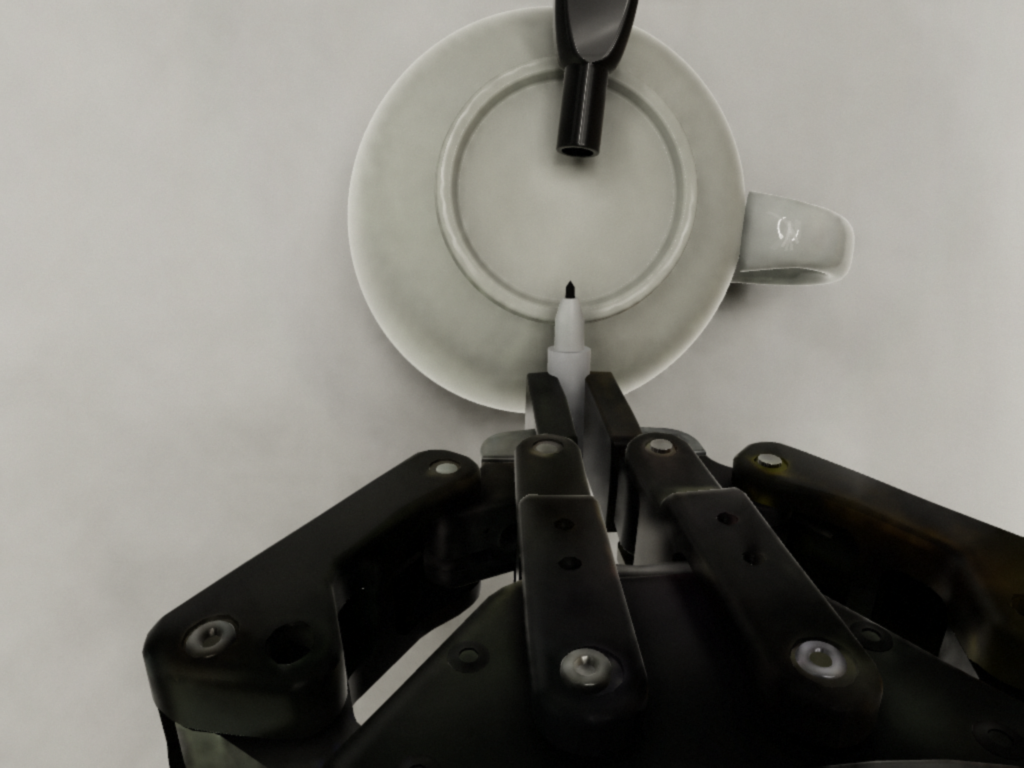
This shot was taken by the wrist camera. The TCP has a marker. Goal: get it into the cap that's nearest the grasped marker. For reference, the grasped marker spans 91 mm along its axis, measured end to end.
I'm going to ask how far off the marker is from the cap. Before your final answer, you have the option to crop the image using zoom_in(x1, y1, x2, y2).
zoom_in(400, 0, 790, 390)
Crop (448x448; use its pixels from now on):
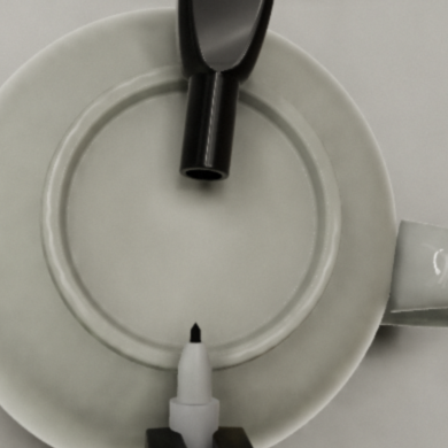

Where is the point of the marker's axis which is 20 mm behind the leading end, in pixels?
(193, 419)

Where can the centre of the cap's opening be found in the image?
(203, 174)

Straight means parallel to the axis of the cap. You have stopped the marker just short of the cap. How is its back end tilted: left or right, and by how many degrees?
Right, 6°

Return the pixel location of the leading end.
(195, 322)

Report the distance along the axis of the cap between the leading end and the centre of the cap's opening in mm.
30 mm

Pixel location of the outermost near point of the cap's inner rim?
(204, 169)

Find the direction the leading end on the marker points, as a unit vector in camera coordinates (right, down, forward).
[0.00, -0.97, -0.26]

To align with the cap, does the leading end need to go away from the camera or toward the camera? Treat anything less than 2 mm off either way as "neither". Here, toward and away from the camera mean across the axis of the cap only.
Away

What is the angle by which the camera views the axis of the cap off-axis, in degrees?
75°

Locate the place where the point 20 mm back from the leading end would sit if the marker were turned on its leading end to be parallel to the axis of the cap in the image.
(184, 421)

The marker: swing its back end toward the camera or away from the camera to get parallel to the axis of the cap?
Toward

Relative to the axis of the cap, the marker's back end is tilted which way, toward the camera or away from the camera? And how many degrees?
Away, 12°
